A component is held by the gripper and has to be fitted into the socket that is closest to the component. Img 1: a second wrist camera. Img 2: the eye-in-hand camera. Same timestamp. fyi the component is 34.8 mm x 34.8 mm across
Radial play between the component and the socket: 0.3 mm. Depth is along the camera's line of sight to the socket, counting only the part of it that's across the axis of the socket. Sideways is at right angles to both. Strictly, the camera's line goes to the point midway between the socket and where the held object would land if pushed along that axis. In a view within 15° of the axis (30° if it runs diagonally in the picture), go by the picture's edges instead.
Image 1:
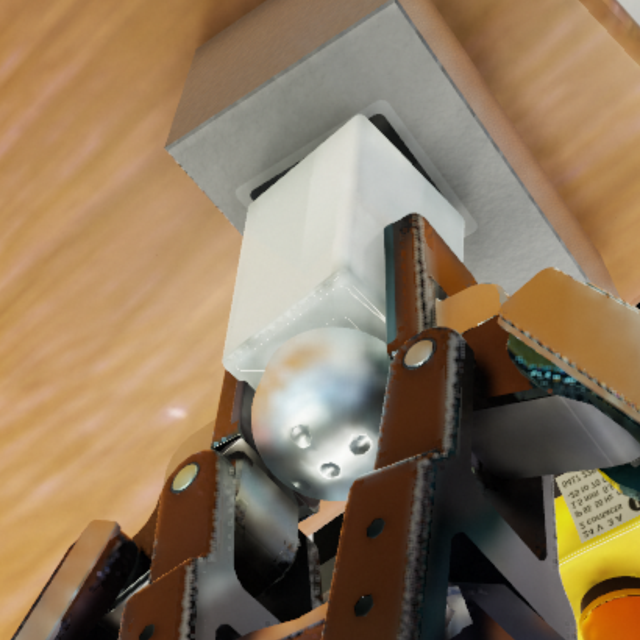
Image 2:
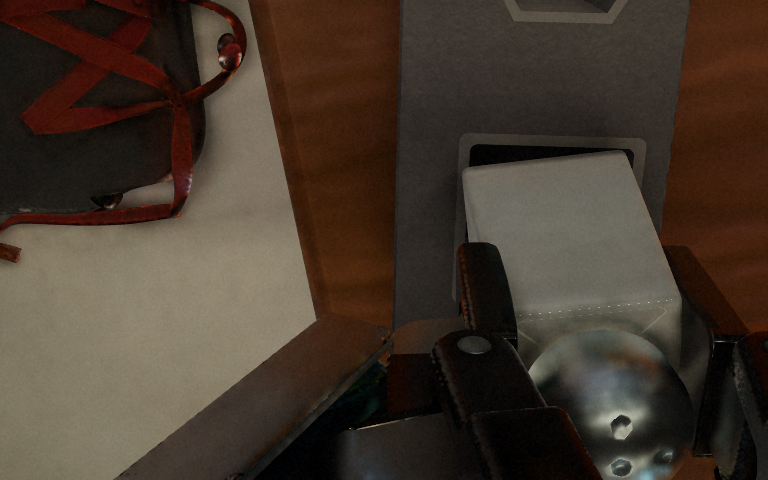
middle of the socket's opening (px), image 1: [357, 210]
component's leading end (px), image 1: [355, 212]
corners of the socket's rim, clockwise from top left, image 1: [246, 193], [380, 110], [466, 226], [337, 298]
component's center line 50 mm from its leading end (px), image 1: [341, 347]
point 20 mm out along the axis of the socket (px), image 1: [361, 261]
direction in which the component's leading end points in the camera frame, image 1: [0.07, -0.43, 0.90]
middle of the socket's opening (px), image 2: [545, 223]
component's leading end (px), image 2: [546, 229]
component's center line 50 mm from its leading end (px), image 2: [585, 355]
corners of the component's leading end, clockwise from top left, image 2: [460, 166], [625, 147], [627, 290], [475, 305]
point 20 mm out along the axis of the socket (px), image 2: [557, 255]
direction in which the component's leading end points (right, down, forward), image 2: [0.03, -0.44, 0.90]
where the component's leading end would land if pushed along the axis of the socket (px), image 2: [545, 227]
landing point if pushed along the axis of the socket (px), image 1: [355, 208]
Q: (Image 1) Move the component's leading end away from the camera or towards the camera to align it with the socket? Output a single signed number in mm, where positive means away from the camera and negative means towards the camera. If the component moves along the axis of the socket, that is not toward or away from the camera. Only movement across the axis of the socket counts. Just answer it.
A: 1
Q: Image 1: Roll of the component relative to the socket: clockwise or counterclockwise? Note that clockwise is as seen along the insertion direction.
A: counterclockwise
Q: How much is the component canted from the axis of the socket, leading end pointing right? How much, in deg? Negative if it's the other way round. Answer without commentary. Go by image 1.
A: 4
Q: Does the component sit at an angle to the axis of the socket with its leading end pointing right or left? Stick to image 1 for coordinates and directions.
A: right
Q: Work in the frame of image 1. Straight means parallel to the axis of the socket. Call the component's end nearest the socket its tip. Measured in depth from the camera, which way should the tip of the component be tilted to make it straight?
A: Toward the camera
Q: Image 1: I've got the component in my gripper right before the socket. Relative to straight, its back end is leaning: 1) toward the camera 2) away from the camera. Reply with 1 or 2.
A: 1
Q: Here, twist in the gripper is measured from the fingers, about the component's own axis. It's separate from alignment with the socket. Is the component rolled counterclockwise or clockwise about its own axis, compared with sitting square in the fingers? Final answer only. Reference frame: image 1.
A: counterclockwise
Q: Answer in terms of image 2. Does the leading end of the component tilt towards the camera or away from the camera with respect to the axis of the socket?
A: towards
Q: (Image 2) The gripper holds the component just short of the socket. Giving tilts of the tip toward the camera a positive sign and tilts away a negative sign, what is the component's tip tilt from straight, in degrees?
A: +6°
